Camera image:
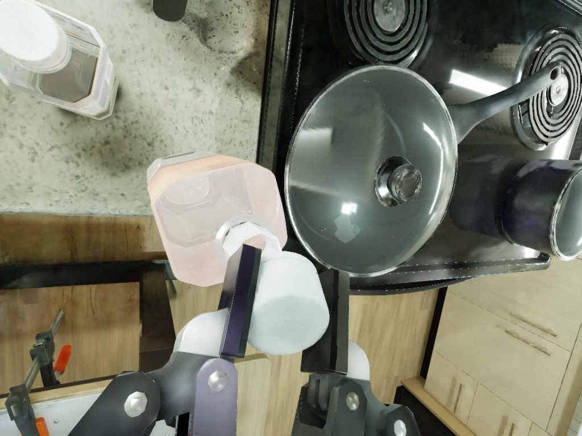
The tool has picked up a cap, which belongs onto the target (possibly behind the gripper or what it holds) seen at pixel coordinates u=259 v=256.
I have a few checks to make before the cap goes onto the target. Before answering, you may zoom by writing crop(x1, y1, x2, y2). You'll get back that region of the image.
crop(190, 200, 360, 370)
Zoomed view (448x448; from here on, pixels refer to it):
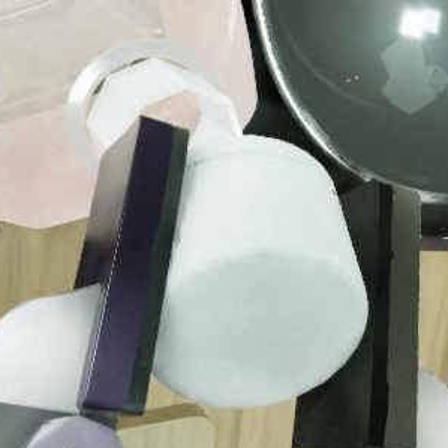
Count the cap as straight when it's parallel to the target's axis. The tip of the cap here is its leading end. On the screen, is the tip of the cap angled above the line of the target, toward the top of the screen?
Yes
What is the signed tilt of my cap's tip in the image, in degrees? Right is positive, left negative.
15°
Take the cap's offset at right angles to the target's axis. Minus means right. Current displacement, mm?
2 mm
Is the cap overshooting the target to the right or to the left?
left
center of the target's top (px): (182, 149)
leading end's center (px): (236, 219)
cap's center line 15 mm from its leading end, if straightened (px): (278, 263)
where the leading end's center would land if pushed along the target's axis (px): (172, 152)
